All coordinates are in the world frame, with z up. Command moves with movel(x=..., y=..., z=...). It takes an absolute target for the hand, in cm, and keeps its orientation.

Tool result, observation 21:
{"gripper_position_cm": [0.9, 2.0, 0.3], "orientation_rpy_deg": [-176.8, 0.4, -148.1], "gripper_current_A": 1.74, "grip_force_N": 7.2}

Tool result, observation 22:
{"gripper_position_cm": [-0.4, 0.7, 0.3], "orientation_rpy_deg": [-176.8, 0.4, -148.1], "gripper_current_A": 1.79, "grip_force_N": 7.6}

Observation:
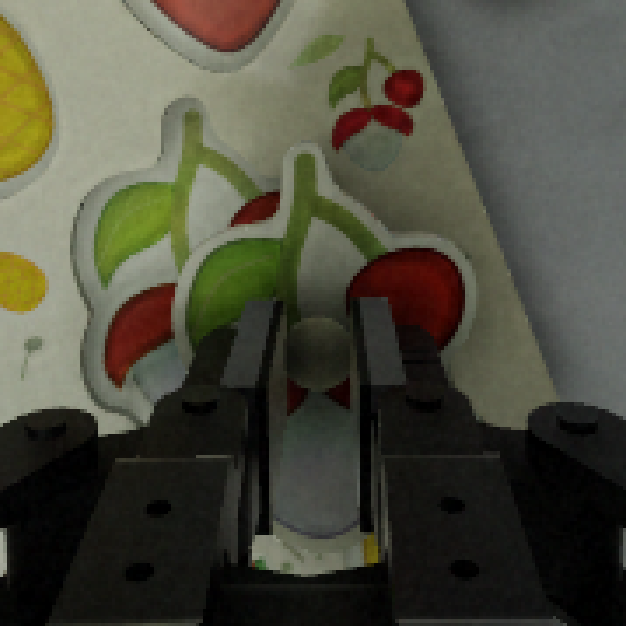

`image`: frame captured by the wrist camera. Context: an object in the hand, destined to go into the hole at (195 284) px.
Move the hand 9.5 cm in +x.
movel(x=9.1, y=0.7, z=0.3)

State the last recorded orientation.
[-176.8, 0.4, -148.1]

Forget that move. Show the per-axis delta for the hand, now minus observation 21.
[-1.3, -1.3, 0.0]

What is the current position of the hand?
[-0.4, 0.7, 0.3]
